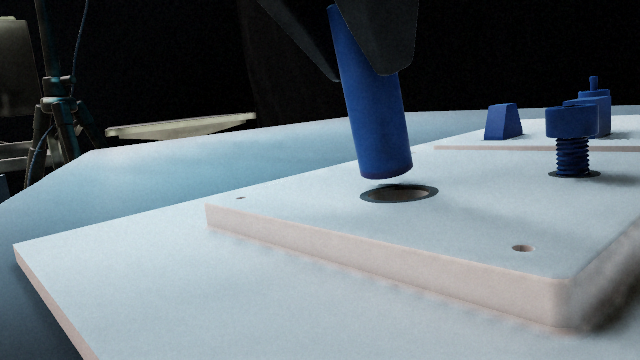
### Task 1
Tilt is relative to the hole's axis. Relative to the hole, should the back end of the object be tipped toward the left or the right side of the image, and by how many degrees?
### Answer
Toward the right side, 5 degrees
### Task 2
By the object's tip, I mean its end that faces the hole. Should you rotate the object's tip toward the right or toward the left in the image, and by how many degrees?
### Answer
Toward the left, 5°
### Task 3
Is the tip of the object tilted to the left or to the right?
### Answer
The tip is tilted to the right.
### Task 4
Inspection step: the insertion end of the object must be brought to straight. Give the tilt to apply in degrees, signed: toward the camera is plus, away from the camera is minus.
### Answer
7°
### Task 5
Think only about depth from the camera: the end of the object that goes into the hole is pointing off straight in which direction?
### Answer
Away from the camera
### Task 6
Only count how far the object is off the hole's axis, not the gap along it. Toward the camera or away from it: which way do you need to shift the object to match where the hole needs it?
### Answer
Toward
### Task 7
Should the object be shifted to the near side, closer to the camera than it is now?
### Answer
Yes
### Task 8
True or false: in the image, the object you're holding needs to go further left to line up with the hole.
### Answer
False
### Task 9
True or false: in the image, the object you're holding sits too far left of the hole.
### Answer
True
